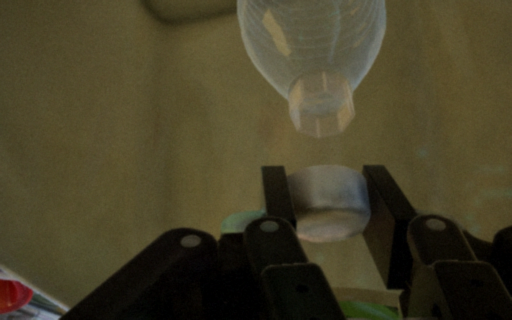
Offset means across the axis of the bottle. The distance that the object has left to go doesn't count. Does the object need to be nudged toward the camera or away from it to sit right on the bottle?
Toward it
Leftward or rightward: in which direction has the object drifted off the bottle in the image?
Leftward
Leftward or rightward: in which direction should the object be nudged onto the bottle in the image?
Rightward
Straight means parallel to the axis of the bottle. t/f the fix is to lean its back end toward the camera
true
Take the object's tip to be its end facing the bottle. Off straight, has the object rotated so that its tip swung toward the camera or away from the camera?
Toward the camera
